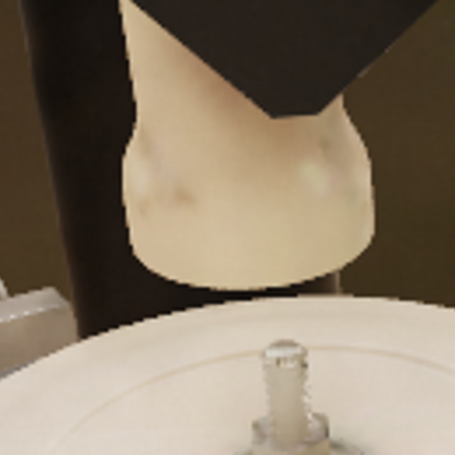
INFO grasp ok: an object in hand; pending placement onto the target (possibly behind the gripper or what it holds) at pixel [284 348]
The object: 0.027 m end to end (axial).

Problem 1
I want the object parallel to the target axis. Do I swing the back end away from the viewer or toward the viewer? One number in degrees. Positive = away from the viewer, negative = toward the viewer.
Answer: -1

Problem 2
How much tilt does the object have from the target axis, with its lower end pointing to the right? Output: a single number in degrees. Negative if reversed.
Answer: 1

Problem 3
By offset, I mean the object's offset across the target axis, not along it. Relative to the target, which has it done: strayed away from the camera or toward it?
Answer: toward

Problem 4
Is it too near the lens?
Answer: Yes
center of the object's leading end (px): x=256, y=236
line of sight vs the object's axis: 64°

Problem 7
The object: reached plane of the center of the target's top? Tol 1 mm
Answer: no
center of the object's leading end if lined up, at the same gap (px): x=273, y=223
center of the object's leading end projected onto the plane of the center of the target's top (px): x=268, y=363
